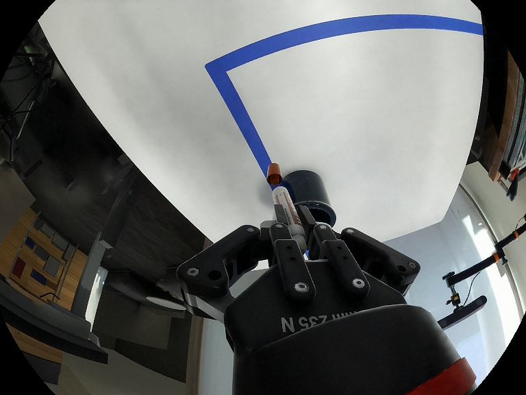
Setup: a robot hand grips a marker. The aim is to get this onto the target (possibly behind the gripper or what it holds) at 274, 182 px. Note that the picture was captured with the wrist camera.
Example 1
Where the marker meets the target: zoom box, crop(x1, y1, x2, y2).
crop(220, 160, 320, 260)
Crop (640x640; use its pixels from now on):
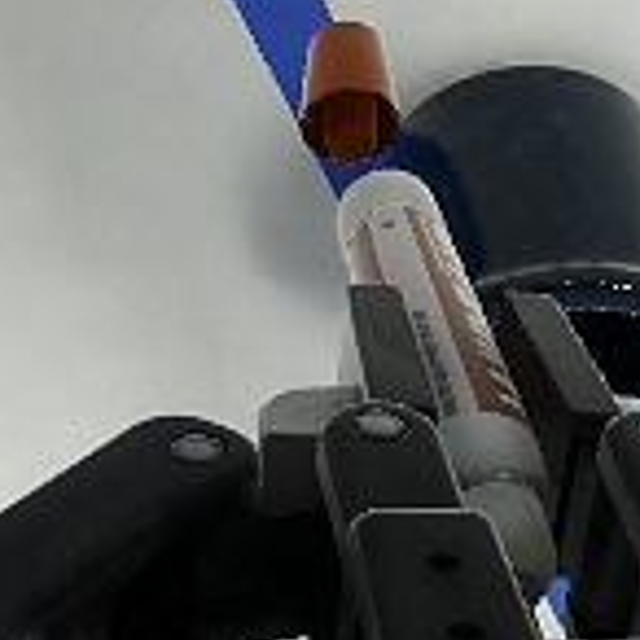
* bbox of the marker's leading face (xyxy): [335, 168, 435, 262]
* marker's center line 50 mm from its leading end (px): [431, 351]
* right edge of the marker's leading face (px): [435, 211]
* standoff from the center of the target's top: 11 mm
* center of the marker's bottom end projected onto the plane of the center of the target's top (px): [382, 172]
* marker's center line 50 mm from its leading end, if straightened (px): [400, 452]
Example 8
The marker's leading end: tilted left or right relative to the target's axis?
left
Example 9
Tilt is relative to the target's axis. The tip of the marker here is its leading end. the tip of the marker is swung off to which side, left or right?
left
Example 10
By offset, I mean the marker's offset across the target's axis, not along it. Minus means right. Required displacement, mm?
5 mm
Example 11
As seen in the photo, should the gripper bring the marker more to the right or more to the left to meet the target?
It should bring it more to the left.
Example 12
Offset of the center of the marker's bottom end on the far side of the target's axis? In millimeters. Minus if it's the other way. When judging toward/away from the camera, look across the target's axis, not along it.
7
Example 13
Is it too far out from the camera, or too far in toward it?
Too far out from the camera, 7 mm.
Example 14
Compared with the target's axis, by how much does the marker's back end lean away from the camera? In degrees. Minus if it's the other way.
-23
